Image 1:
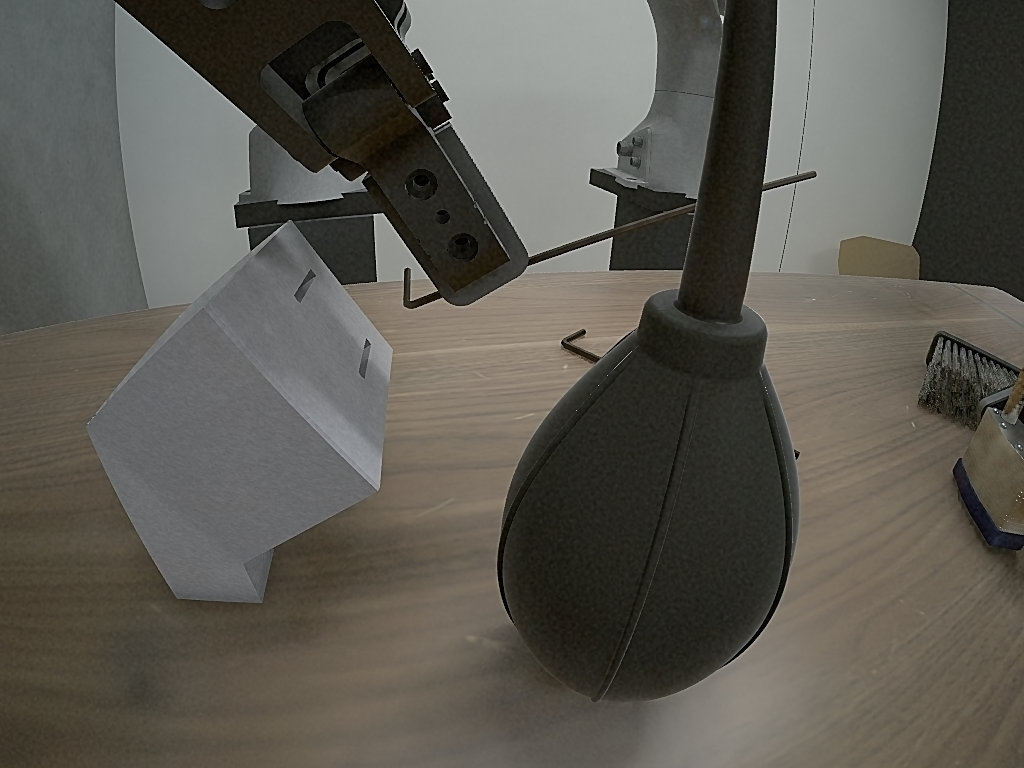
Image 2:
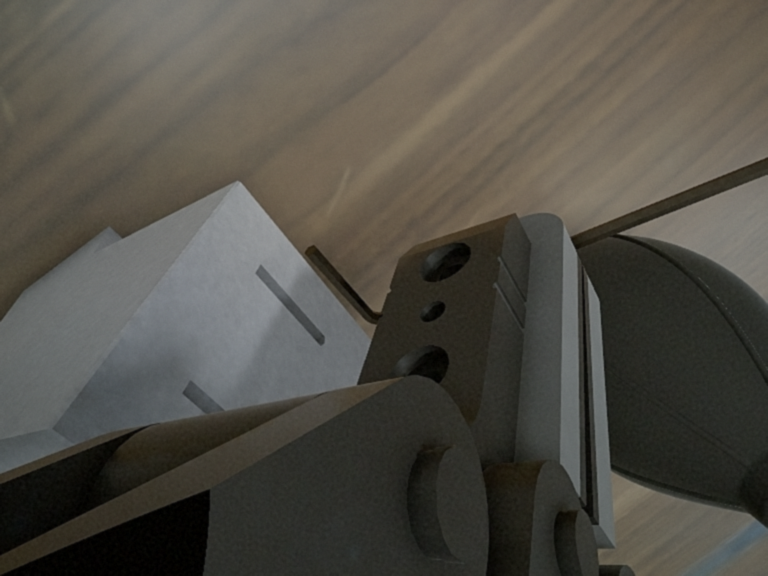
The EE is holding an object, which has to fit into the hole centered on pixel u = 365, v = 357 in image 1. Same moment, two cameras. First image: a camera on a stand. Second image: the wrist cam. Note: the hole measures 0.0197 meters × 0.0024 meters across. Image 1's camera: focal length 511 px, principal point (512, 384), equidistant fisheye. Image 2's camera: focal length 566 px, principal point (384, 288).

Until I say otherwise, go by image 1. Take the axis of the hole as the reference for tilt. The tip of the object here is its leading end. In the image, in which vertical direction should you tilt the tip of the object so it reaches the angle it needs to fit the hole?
Down

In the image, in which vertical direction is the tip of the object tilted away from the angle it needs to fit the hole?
Up

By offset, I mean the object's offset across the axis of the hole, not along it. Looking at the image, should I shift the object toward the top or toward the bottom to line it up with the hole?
Shift it toward the bottom of the image.

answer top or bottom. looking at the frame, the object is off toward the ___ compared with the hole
top

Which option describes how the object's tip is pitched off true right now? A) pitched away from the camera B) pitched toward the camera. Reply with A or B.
B
